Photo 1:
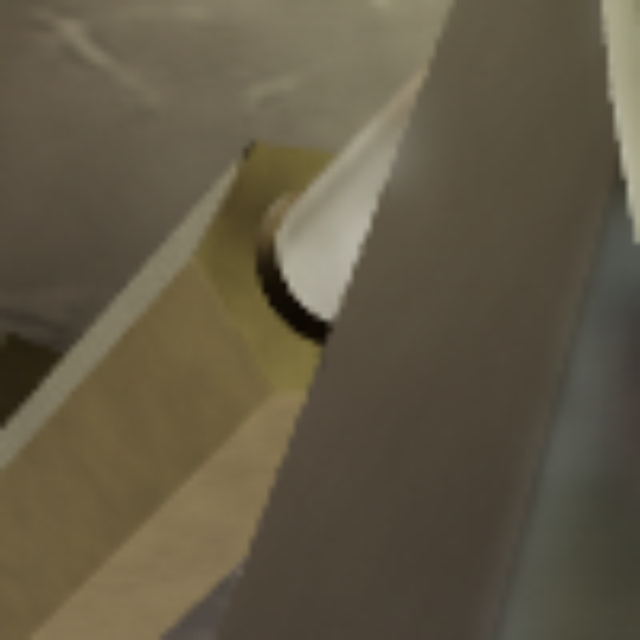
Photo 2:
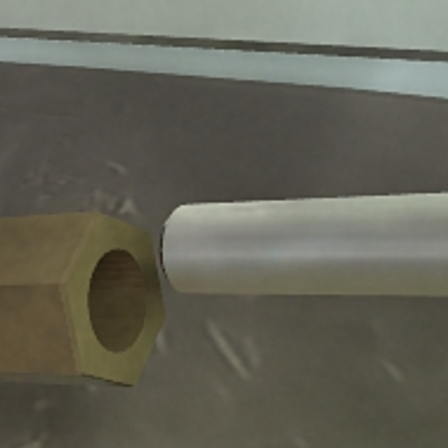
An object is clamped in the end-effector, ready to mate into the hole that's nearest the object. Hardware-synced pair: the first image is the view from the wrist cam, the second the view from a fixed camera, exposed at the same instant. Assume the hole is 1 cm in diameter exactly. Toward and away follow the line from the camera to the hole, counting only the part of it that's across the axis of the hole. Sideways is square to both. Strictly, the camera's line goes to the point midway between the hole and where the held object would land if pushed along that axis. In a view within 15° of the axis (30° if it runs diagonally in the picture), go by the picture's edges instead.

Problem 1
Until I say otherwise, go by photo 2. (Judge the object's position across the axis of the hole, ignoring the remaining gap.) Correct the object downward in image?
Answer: Yes
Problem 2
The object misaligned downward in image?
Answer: No
